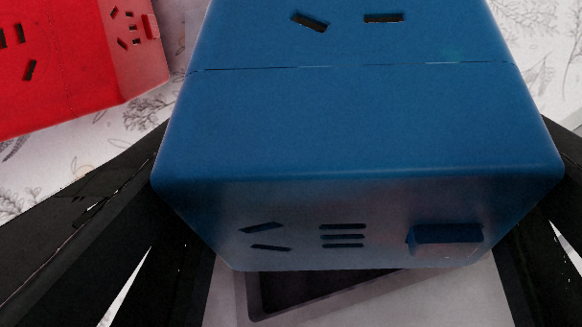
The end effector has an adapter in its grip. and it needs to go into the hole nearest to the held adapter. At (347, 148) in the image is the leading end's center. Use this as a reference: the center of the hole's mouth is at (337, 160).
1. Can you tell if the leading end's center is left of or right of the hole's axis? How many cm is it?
0.35 cm right
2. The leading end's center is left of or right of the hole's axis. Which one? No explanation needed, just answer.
right
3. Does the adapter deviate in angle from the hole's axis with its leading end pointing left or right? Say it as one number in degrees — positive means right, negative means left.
-0.6
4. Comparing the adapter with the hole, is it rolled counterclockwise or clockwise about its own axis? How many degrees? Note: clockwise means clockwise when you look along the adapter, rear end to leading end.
13.4° clockwise
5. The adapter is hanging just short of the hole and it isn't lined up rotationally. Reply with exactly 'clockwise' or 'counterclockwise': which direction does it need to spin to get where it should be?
counterclockwise
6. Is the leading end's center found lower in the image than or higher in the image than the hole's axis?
higher
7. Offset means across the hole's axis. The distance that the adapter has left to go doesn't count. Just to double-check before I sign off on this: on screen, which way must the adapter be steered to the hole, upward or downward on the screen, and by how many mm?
Downward, 1.2 mm
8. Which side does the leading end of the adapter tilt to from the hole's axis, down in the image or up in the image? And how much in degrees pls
10.5° down
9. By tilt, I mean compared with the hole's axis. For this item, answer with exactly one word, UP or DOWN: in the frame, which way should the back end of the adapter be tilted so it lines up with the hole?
DOWN
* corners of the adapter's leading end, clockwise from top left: (267, 69), (421, 64), (469, 267), (238, 273)
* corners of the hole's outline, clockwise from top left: (229, 93), (396, 49), (478, 246), (249, 325)
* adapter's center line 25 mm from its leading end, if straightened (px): (347, 123)
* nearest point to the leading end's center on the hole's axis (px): (336, 152)
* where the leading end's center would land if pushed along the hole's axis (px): (348, 155)
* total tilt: 10.5°
